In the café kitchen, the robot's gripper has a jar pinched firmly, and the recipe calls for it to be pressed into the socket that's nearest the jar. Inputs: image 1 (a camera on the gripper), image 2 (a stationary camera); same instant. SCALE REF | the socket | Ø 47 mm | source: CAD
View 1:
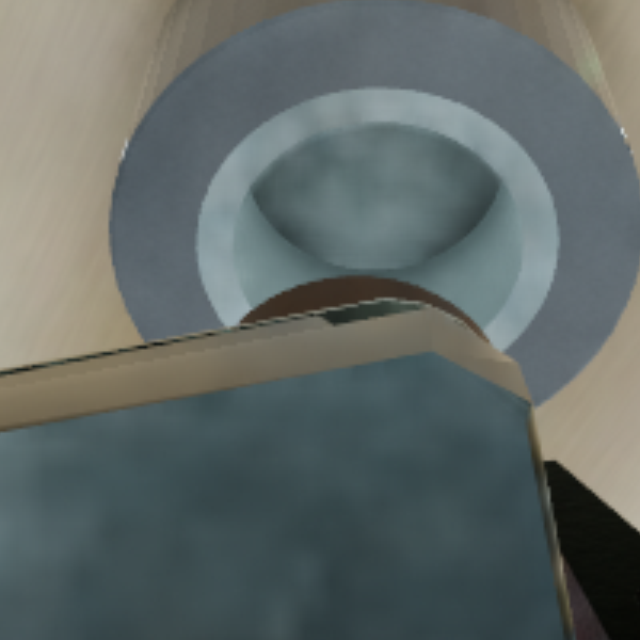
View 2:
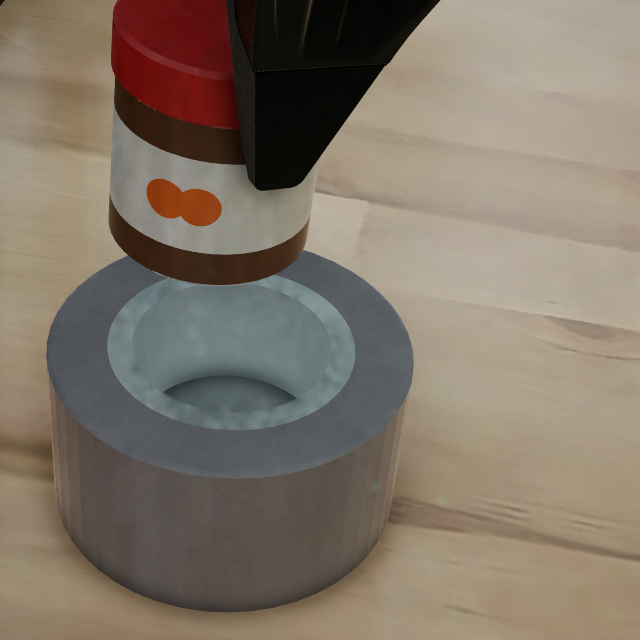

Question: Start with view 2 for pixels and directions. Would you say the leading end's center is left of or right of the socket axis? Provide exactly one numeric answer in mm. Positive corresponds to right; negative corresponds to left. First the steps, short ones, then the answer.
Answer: Leading end at x=207, y=230, socket at x=232, y=343
Gap along the axis ≈ 31.0 mm
Pushed straight in, it lands at x=204, y=336
Its miss has a component of 28.0 px left
Scale that way ≈ 4.24 px/mm
Offset = 28.0 / 4.24 = 6.6 mm
Answer: -6.6
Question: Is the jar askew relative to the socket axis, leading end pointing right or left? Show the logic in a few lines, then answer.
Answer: Leading end at x=207, y=230
30 mm back along its center line: x=220, y=114
If it were straight, that would be at x=211, y=113
The difference has a component of 8.4 px right
At about 4.81 px/mm, that's 8.4 / 4.81 = 1.7 mm
Its rear end leans asin(1.7 / 30) = 3° that way, so its leading end points left
Answer: left
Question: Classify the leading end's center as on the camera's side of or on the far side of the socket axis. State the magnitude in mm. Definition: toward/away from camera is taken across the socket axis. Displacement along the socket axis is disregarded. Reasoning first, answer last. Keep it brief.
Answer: View 2: leading end at x=207, y=230, socket at x=232, y=343
View 1: leading end at x=355, y=399, socket at x=378, y=252
Let g be the gap along the axis, d the offset away from view 2's camera, and s the offset to the right in view 2
s ≈ -6.6 mm
In view 2 it looks 24.8 mm out along the axis: 0.76 g + 0.65 d + 0.01 s = 24.8
In view 1 it looks -4.1 mm across the axis (right is positive): -0.95 d + 0.31 s = -4.1
Solving: g = 30.9 mm, d = 2.2 mm
Answer: 2.2 mm to the far side
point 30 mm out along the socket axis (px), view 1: x=382, y=363
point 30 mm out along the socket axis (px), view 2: x=237, y=241
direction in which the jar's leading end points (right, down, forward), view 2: [-0.14, 0.77, 0.63]
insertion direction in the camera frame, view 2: [-0.08, 0.77, 0.63]
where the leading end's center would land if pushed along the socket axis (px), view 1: x=354, y=282
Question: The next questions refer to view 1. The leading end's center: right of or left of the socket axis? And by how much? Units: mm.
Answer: 4.0 mm left
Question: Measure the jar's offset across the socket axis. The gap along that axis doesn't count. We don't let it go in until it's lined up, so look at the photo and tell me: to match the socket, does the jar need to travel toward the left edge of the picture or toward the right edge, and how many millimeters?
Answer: Toward the right edge, 4.0 mm
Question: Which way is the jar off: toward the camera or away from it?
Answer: Away from the camera, 5.7 mm.
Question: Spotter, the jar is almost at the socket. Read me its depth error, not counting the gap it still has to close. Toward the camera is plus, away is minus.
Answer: -5.7 mm
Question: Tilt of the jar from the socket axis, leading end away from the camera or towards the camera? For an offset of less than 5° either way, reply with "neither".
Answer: neither
